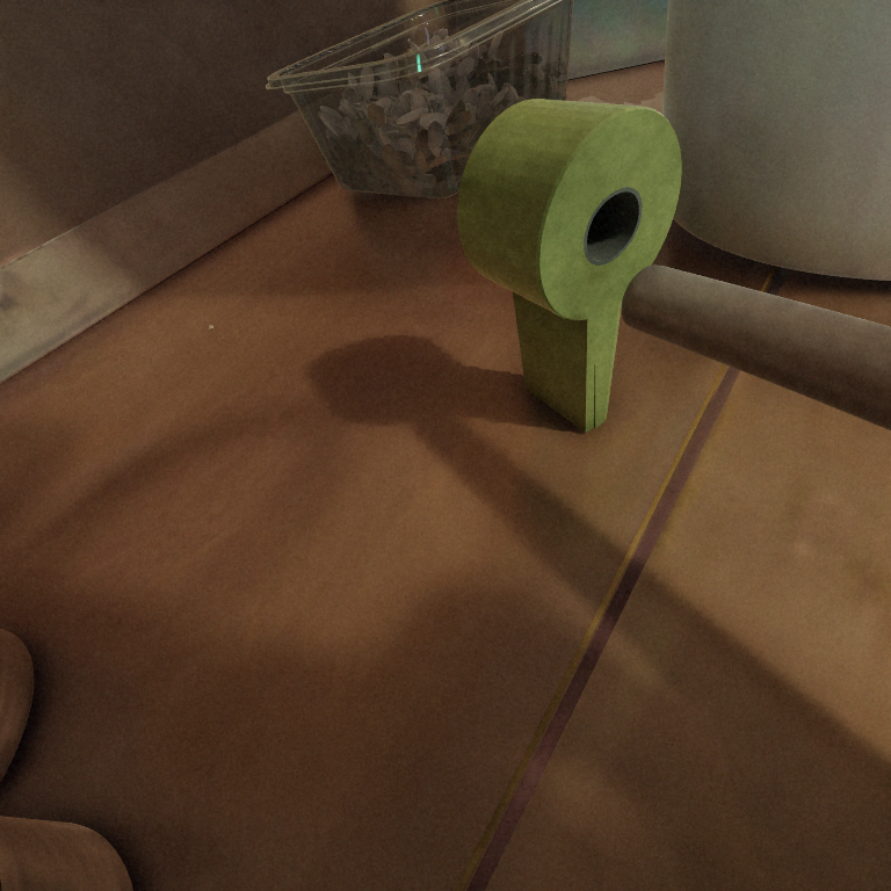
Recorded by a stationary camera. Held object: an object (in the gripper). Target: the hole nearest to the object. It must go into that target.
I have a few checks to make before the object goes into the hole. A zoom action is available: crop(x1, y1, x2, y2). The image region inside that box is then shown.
crop(490, 50, 830, 390)
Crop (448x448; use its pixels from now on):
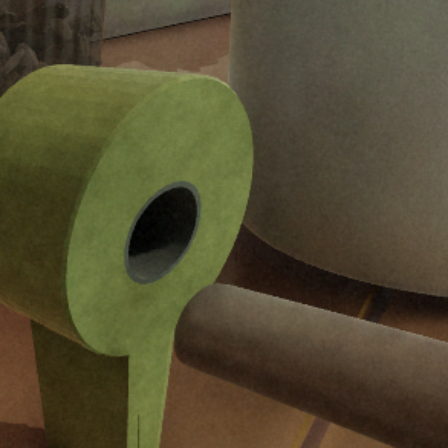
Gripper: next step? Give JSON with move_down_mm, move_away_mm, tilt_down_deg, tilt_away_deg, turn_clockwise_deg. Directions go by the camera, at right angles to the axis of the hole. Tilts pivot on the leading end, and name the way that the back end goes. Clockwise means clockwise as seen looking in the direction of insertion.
{"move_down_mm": -9.3, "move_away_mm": -0.6, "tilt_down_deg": 3, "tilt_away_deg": -2, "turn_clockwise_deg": 0}
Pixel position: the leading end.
x=190, y=321
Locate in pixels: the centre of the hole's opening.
x=163, y=234
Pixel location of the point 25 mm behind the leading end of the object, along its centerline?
x=375, y=380
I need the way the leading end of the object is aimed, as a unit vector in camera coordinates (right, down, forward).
[-0.58, -0.50, 0.65]
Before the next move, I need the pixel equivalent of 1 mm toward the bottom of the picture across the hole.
7.9
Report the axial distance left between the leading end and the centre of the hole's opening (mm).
10.4 mm
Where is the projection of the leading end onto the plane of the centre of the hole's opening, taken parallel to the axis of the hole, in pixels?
x=136, y=298
